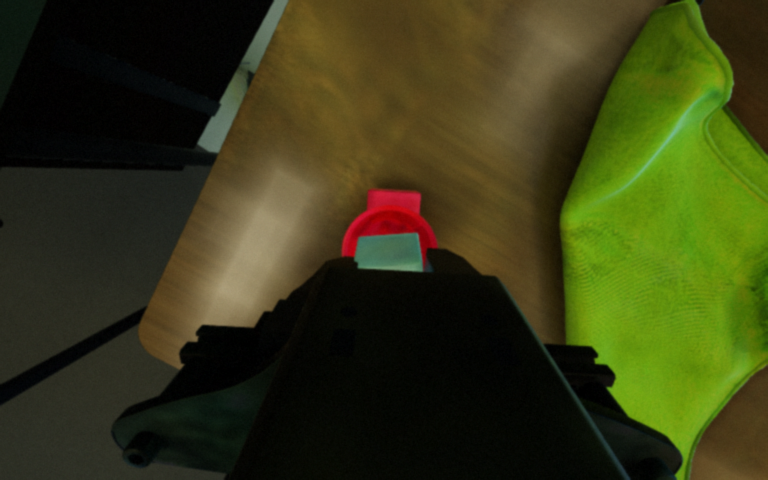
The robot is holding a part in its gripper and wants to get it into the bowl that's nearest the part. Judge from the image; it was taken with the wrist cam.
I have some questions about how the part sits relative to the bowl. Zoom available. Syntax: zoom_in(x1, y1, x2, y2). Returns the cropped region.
zoom_in(280, 140, 480, 340)
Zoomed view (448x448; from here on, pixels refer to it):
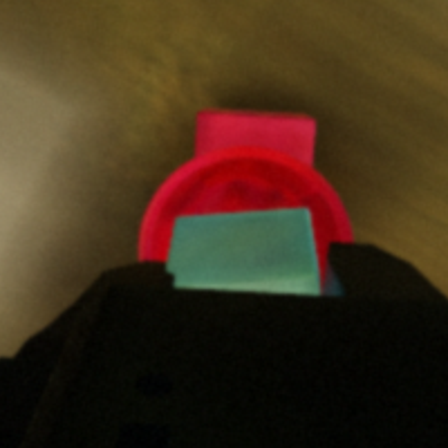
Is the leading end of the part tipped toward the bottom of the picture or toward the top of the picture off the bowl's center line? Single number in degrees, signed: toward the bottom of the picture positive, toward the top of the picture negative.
-17
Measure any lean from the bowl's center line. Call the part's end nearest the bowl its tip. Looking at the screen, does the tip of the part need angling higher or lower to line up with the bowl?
Lower
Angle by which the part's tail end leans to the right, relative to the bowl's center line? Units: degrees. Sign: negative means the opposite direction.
0
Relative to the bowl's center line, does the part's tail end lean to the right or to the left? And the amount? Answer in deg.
0 degrees
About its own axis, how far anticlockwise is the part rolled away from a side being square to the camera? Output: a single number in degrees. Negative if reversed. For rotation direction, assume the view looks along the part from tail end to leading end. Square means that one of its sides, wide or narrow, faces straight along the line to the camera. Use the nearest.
5
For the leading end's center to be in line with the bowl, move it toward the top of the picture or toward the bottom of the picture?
Down
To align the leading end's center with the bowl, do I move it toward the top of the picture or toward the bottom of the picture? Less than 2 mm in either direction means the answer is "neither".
Down
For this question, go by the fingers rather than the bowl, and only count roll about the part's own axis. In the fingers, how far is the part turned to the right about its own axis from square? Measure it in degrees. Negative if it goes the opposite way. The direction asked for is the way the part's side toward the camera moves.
-8
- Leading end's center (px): [246, 269]
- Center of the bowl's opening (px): [245, 253]
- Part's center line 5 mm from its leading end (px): [246, 284]
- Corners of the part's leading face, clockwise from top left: [174, 214], [308, 204], [314, 320], [190, 327]
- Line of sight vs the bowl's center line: 13 degrees
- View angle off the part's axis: 31 degrees
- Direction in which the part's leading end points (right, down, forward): [0.02, -0.46, 0.89]
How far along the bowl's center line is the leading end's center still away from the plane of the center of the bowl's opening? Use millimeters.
Can't tell exactly from nearly end-on: probably 26 to 43 mm. A side view would settle it.
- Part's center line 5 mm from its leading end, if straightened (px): [247, 276]
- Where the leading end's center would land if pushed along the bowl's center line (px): [246, 234]
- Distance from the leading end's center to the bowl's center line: 4.3 mm
